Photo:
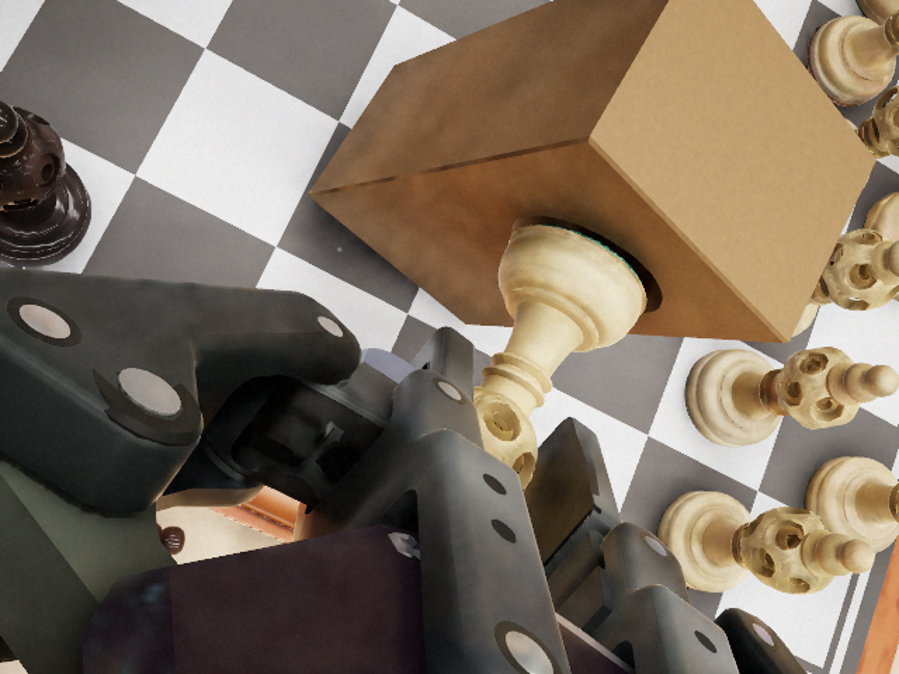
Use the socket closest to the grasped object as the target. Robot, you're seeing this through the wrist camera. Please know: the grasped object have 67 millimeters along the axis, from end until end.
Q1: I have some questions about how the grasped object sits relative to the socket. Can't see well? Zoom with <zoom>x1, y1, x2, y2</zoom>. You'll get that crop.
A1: <zoom>370, 110, 760, 500</zoom>
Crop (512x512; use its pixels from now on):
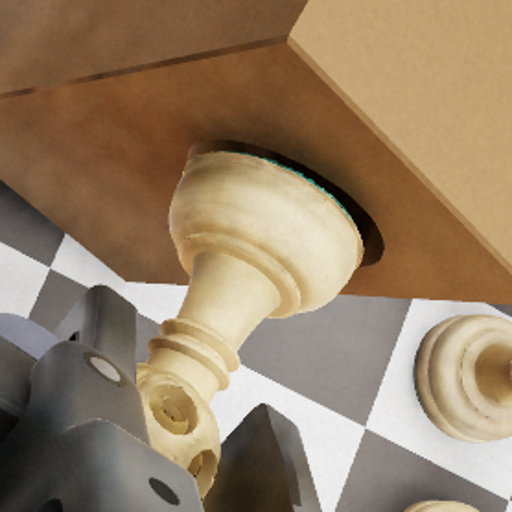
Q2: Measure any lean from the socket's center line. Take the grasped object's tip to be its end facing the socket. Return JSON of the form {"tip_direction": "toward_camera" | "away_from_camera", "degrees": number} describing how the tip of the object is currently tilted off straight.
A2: {"tip_direction": "away_from_camera", "degrees": 6}
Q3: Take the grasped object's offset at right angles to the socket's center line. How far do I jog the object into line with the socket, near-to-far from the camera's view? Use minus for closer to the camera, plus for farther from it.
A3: +5 mm
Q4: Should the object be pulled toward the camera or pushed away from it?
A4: pushed
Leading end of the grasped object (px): (273, 211)
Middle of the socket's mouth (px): (282, 206)
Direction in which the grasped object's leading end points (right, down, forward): [0.48, -0.80, 0.37]
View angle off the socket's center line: 67°
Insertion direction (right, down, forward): [0.49, -0.83, 0.26]
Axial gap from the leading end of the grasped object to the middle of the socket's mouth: 4 mm
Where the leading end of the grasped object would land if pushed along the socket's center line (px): (284, 192)
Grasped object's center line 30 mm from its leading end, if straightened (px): (176, 384)
